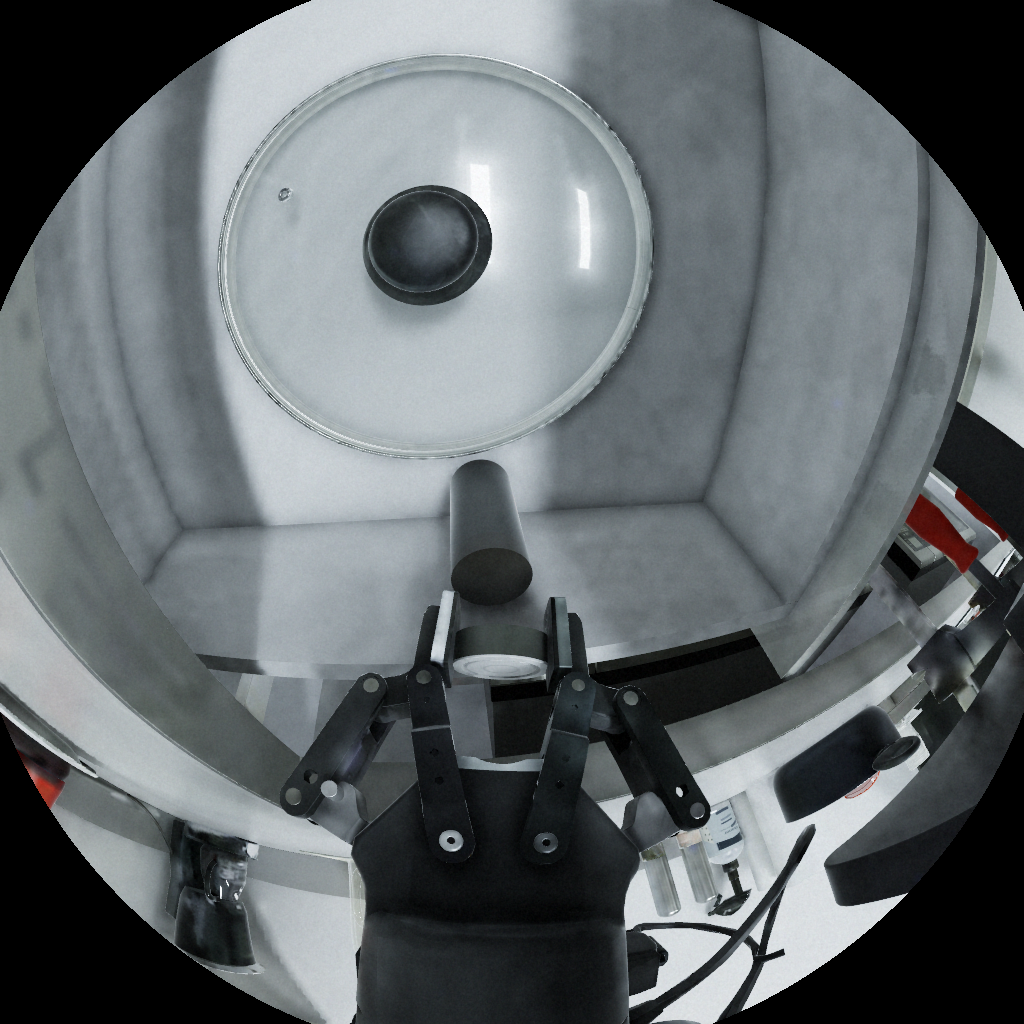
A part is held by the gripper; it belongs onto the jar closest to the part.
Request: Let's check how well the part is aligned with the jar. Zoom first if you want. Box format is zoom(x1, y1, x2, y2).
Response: zoom(390, 500, 590, 700)
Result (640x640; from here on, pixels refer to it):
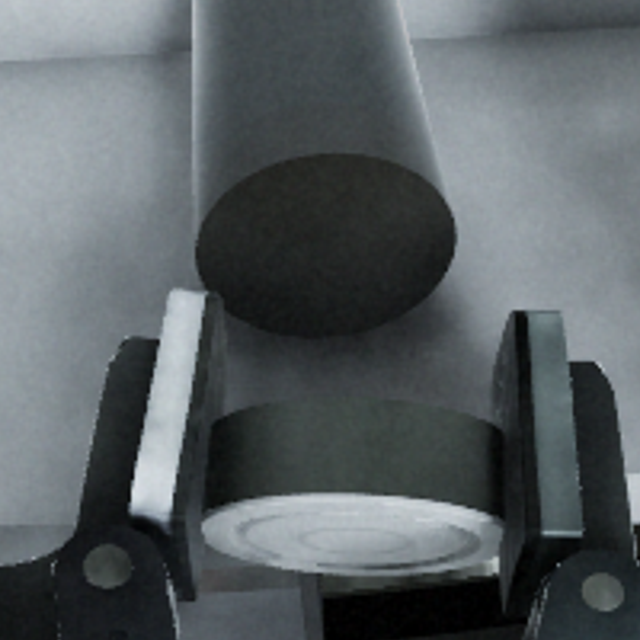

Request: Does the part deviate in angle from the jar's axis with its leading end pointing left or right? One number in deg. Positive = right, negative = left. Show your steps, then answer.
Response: Leading end at (358, 449)
10 mm back along its center line: (356, 521)
If it were straight, that would be at (367, 512)
The difference has a component of 13.1 px left
At about 7.81 px/mm, that's 13.1 / 7.81 = 1.7 mm
Its tail end leans asin(1.7 / 10) = 10° that way, so its leading end points right
Final answer: 10

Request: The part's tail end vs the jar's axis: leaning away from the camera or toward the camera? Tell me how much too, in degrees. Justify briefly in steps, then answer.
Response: If it were straight, the part would be seen about 55° from end-on
It's seen about 72° from end-on
Its tail end leans 72 - 55 = 17° away from the camera, so its leading end points toward the camera
Final answer: Away, 17°
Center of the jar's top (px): (326, 252)
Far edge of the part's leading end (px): (371, 491)
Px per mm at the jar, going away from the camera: 4.5

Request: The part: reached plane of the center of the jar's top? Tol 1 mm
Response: No
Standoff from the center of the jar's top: 37.2 mm
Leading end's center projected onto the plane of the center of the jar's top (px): (329, 252)
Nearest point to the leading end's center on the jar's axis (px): (355, 450)
